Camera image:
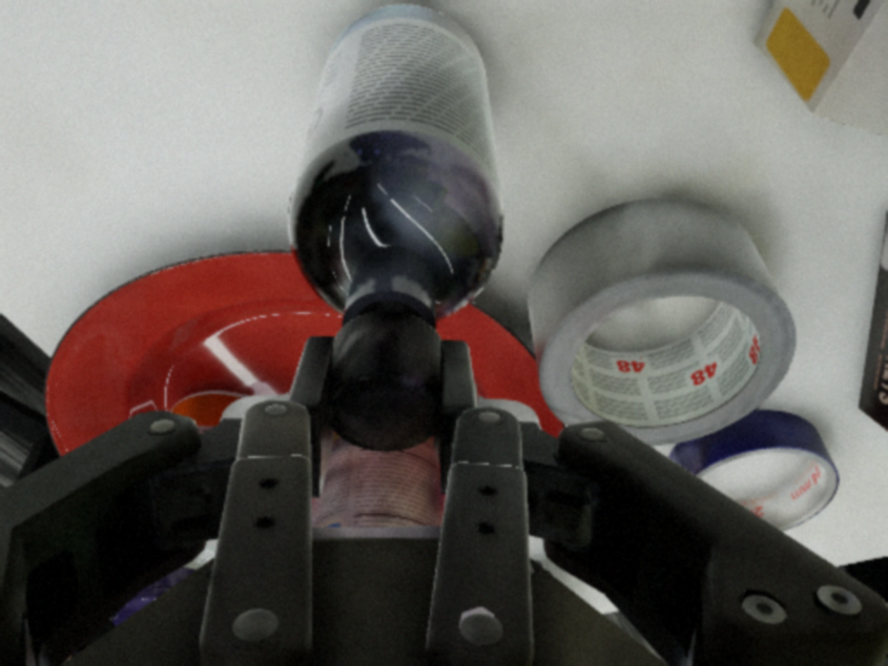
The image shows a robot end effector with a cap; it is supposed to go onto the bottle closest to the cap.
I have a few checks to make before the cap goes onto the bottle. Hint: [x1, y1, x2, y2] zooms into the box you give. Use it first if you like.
[280, 220, 470, 410]
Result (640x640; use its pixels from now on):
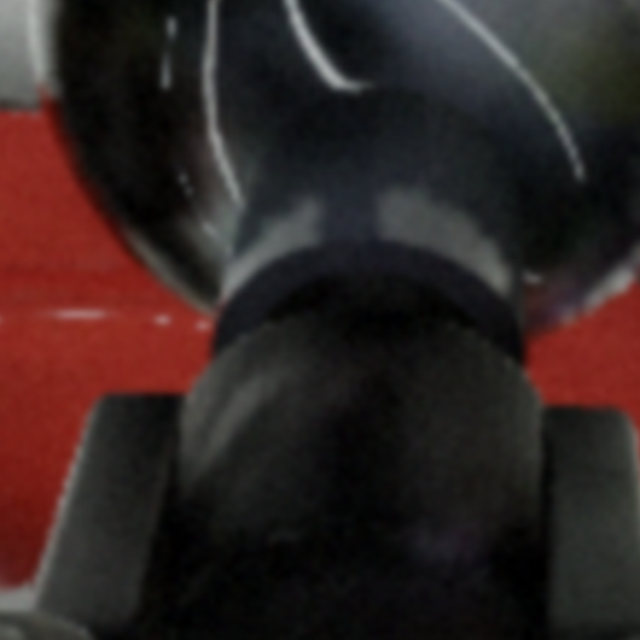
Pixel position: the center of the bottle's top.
(369, 361)
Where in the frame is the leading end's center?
(366, 446)
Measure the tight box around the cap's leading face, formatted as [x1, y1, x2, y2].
[176, 303, 553, 576]
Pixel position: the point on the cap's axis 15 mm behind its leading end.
(360, 600)
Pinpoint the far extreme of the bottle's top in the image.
(361, 475)
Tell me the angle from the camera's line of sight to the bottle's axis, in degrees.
42 degrees
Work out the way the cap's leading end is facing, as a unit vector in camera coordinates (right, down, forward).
[-0.03, -0.66, 0.75]
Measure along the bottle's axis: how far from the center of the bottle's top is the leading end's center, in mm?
2 mm
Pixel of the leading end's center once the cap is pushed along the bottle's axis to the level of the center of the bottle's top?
(367, 426)
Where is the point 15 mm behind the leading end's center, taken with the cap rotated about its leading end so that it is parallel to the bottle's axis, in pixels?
(355, 603)
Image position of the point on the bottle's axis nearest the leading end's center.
(368, 382)
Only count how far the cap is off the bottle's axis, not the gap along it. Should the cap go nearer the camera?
Yes
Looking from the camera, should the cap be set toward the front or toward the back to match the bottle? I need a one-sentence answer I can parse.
It should be set toward the front.
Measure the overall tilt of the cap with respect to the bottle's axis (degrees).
2 degrees
